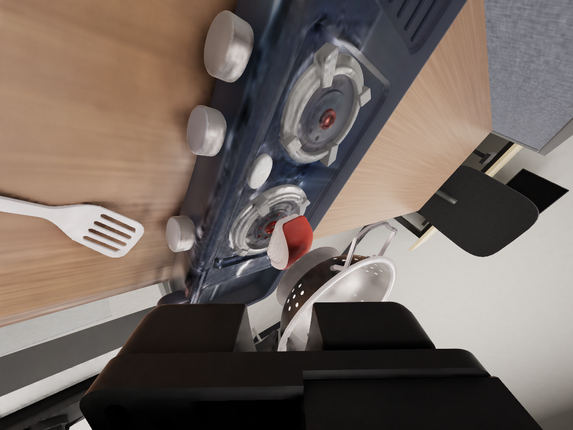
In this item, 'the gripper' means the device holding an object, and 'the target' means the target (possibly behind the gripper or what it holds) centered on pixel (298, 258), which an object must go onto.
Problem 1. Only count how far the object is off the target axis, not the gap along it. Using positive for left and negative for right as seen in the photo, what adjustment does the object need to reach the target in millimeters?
-3 mm
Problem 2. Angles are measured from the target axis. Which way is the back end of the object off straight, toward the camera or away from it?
Toward the camera, by 16°.
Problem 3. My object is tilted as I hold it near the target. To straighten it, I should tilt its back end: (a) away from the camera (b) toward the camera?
a
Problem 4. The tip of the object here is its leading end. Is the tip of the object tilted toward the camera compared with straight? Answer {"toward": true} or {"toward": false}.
{"toward": false}
